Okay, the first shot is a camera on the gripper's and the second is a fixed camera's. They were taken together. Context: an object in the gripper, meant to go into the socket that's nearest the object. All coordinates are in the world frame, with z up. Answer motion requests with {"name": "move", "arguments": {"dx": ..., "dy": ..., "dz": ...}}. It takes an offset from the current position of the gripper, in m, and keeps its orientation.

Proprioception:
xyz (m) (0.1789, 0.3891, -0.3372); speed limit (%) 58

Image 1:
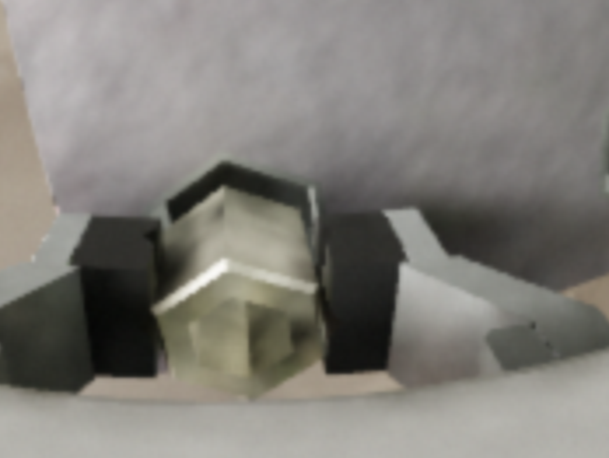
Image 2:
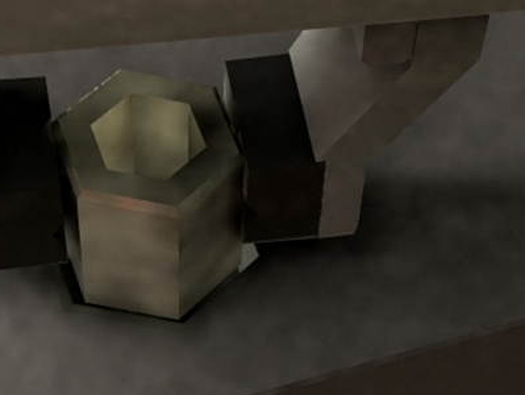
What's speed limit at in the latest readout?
58%
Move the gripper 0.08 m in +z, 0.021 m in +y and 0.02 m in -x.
{"name": "move", "arguments": {"dx": -0.0200, "dy": 0.0210, "dz": 0.0800}}
